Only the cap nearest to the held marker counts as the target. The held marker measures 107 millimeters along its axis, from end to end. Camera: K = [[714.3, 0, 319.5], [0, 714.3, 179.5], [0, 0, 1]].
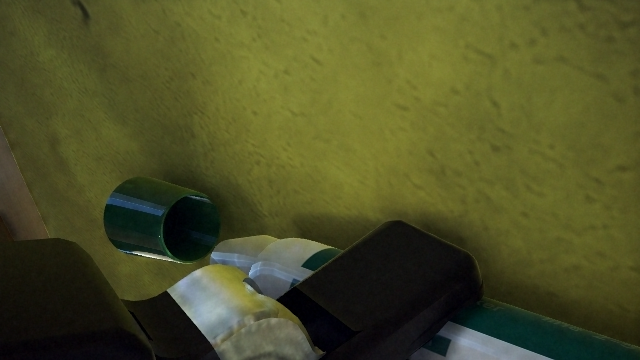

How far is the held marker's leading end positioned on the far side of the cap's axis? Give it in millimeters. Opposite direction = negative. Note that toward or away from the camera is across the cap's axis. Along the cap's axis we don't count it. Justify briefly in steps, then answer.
Leading end at [225, 259], cap at [192, 228]
Gap along the axis ≈ 15.1 mm
Pushed straight in, it lands at [184, 247]
Its miss has a component of 1.6 px nearer to the camera
Scale that way ≈ 3.85 px/mm
Offset = 1.6 / 3.85 = 0.4 mm
So: -0.4
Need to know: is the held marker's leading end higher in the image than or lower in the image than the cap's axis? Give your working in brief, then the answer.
Leading end at [225, 259], cap at [192, 228]
Gap along the axis ≈ 15.1 mm
Pushed straight in, it lands at [184, 247]
Its miss has a component of 20.7 px toward the bottom of the picture
Scale that way ≈ 4.63 px/mm
Offset = 20.7 / 4.63 = 4.5 mm
So: lower
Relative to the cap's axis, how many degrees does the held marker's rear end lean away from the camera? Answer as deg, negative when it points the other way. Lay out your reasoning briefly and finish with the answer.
If it were straight, the held marker would be seen about 37° from end-on
It's seen about 41° from end-on
Its rear end leans 41 - 37 = 4° further from the camera, so its leading end points nearer to the camera
So: 4
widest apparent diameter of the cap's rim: 67 px
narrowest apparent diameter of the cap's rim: 56 px
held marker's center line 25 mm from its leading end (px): [311, 293]
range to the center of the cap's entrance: 15.9 cm
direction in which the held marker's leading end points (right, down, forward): [-0.70, -0.17, 0.69]
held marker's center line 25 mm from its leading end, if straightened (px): [309, 282]
